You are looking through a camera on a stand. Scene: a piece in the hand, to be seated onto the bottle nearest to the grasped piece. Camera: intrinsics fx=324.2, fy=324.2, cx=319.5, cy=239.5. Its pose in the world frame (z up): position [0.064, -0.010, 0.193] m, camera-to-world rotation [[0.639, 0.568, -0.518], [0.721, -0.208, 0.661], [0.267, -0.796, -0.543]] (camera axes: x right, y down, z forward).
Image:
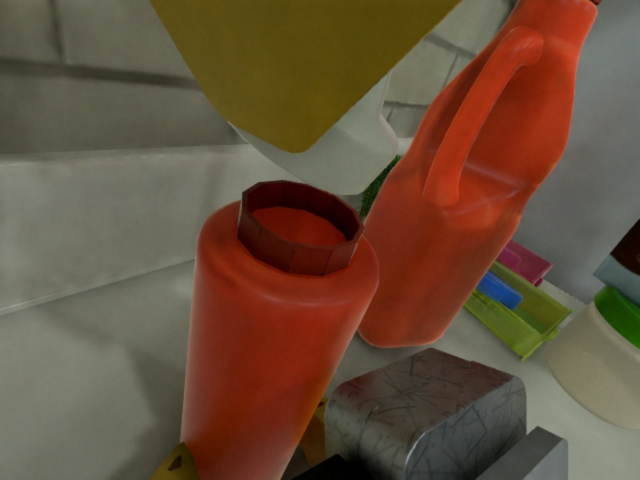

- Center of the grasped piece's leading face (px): [293, 131]
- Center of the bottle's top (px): [304, 210]
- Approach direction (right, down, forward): [-0.27, 0.80, 0.54]
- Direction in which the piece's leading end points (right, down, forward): [-0.58, 0.63, 0.51]
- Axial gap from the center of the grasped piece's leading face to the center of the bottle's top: 21.8 mm
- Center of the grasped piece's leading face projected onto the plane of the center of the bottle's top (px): [274, 214]
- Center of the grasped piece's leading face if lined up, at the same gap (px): [326, 132]

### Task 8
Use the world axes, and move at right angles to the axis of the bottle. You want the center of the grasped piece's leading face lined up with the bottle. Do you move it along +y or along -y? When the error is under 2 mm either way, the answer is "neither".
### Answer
+y

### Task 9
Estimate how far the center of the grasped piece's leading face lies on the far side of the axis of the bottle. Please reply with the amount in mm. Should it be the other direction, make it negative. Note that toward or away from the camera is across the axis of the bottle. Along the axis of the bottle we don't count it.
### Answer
-6.6

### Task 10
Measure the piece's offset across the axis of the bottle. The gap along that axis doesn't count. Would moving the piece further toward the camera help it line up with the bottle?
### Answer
No

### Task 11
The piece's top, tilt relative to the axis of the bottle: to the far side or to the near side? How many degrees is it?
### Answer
Near side, 3°

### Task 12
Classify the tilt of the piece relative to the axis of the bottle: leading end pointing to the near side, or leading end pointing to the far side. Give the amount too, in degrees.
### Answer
Far side, 3°

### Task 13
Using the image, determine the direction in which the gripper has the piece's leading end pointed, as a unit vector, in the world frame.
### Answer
[-0.28, -0.21, -0.94]

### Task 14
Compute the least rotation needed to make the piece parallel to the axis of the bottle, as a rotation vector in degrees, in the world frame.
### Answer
[12, -16, 0]

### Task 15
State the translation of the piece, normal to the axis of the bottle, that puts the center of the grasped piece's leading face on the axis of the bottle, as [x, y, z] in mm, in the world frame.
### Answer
[0.3, 9.8, 0.0]
